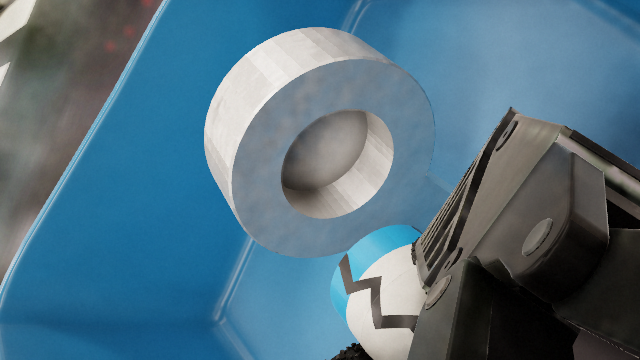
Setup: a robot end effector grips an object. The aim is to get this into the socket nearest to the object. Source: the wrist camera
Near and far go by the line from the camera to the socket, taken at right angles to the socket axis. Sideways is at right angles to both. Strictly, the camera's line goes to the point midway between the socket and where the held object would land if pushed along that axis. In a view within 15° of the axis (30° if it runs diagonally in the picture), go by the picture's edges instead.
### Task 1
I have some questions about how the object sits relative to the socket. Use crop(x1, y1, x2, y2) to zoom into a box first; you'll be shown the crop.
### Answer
crop(180, 0, 520, 340)
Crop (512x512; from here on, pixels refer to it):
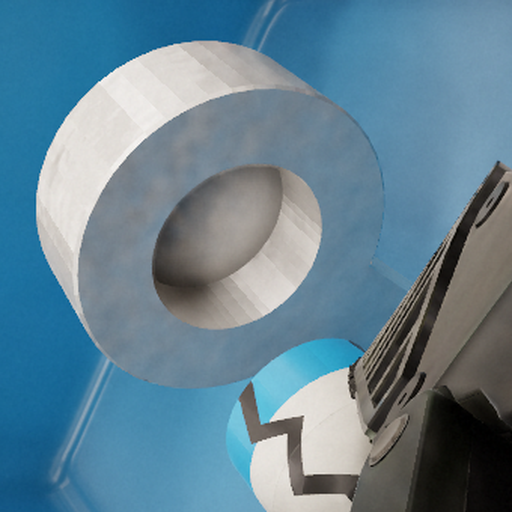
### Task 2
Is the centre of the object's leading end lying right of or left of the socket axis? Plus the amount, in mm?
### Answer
9.1 mm left
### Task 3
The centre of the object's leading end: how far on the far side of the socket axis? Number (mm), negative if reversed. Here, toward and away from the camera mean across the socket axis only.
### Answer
+7.8
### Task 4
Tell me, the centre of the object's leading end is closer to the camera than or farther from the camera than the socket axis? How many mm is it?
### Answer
7.8 mm farther
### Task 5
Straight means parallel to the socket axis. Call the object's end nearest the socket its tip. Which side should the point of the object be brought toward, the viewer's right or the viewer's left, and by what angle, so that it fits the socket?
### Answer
The viewer's right, 2°
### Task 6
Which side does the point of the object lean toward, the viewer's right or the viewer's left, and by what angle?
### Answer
The viewer's left, 2°
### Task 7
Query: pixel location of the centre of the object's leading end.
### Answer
(303, 412)
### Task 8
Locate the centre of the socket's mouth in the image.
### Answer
(239, 250)
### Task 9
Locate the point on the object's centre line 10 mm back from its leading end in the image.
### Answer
(338, 452)
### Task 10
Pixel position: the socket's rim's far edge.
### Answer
(282, 303)
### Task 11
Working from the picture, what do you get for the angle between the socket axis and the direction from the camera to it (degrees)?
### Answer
39
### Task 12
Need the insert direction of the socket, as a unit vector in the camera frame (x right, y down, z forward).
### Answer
[-0.40, -0.49, 0.77]
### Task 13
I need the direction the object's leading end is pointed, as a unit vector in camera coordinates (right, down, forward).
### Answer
[-0.43, -0.47, 0.77]
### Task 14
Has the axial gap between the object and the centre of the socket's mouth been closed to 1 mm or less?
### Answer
No
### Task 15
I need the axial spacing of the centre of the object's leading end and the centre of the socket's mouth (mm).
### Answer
30.6
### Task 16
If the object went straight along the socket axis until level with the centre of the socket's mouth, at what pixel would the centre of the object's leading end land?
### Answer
(221, 309)
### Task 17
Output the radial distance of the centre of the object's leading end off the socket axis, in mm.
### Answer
12.0
